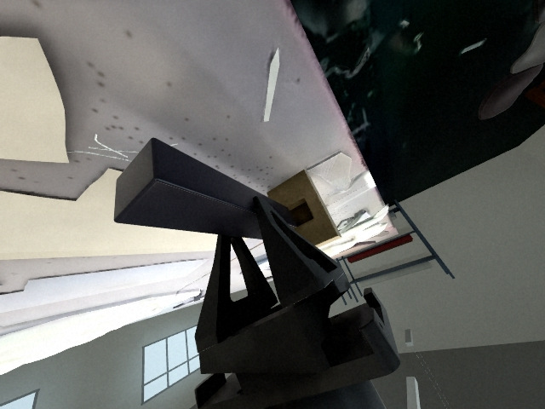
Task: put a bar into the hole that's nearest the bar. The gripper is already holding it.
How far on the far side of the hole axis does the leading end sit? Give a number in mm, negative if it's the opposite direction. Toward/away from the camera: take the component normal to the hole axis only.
11

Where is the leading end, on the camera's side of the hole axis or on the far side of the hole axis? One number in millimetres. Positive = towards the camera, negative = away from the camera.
-11

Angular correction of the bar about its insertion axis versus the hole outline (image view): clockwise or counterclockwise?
clockwise

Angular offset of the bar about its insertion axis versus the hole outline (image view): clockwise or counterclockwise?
counterclockwise

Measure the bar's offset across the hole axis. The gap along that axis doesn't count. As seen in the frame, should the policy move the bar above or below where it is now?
Above

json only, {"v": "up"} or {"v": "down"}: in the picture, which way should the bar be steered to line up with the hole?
{"v": "up"}
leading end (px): (280,224)
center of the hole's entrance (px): (295,214)
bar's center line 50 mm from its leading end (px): (255,216)
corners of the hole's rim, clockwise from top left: (279,211), (304,197), (314,218), (287,231)
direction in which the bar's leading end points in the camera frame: [0.50, 0.24, 0.83]
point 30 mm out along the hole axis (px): (284,209)

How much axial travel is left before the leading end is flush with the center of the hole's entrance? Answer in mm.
Can't tell exactly from this far: about 1 to 22 mm. A closer look would settle it.
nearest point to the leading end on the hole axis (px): (293,213)
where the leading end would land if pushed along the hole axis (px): (283,224)
